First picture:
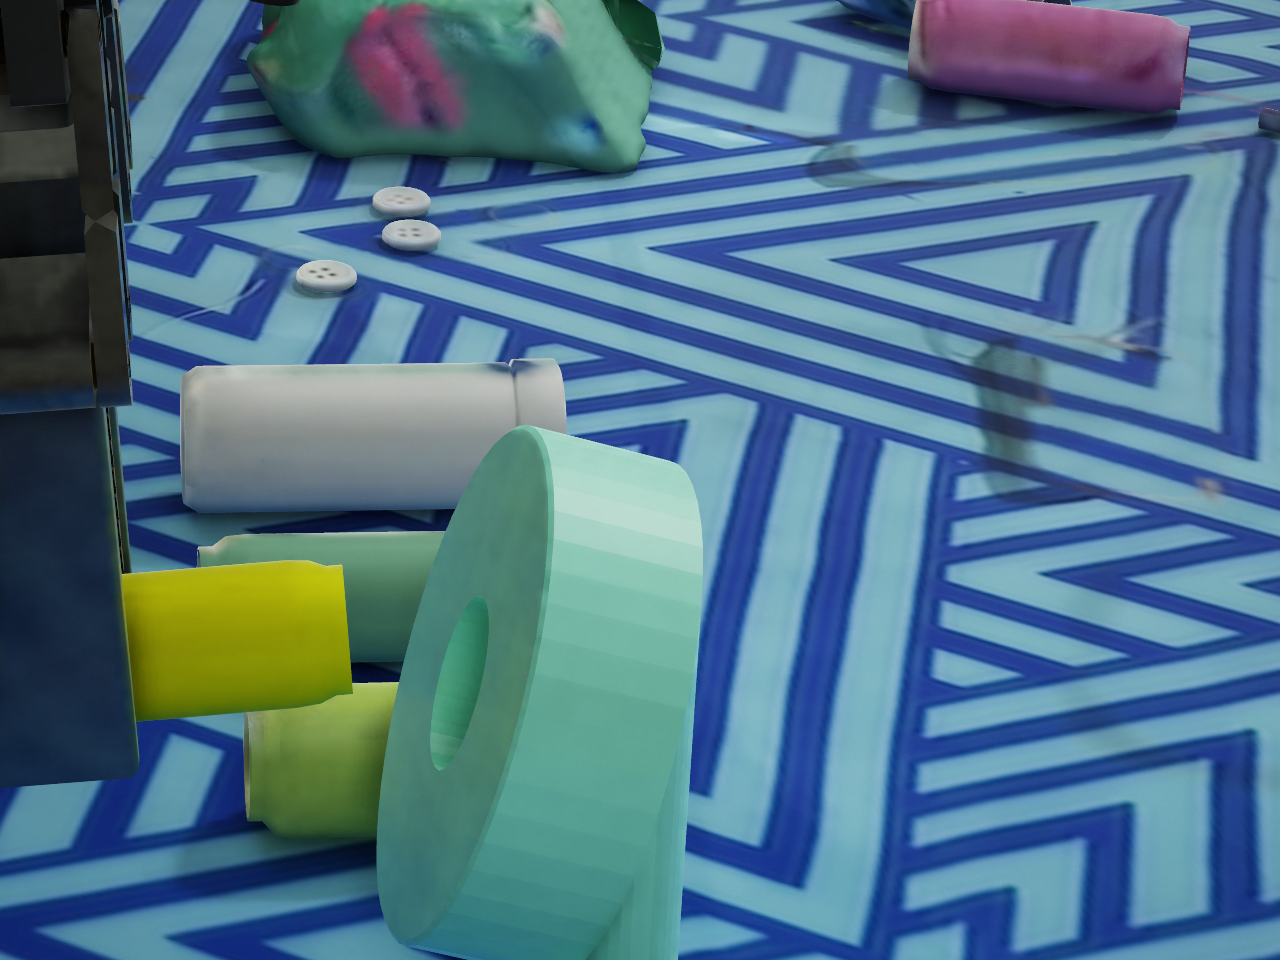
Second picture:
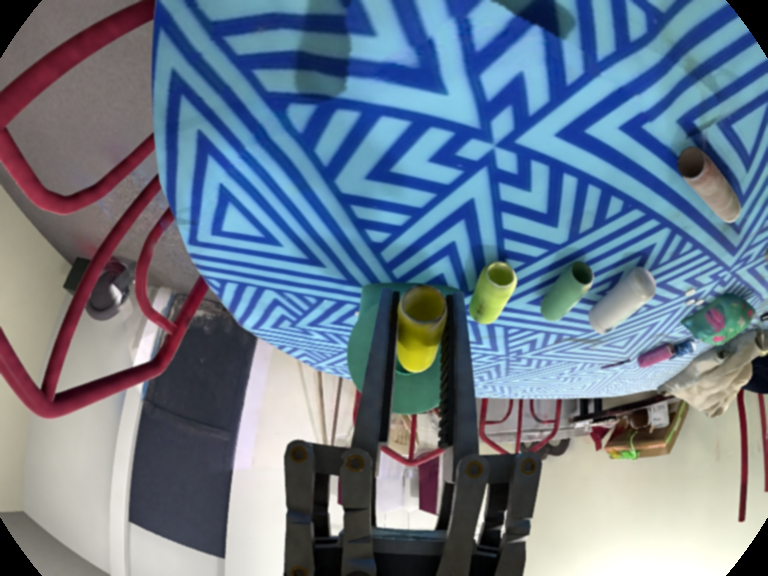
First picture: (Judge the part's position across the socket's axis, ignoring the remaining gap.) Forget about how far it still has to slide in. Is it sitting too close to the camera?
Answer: No

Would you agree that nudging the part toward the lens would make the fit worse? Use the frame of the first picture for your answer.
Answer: No

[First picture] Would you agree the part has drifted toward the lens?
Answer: No

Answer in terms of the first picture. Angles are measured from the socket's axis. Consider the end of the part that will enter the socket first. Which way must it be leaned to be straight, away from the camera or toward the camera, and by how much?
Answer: Away from the camera, 12°

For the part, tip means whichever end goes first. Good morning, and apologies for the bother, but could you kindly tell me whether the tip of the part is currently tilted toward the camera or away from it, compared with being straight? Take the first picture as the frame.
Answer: Toward

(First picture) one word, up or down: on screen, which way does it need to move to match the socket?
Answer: down

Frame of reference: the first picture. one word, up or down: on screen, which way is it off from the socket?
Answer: up

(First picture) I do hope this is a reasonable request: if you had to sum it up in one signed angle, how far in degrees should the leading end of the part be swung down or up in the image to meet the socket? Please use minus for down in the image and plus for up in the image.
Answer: -18°
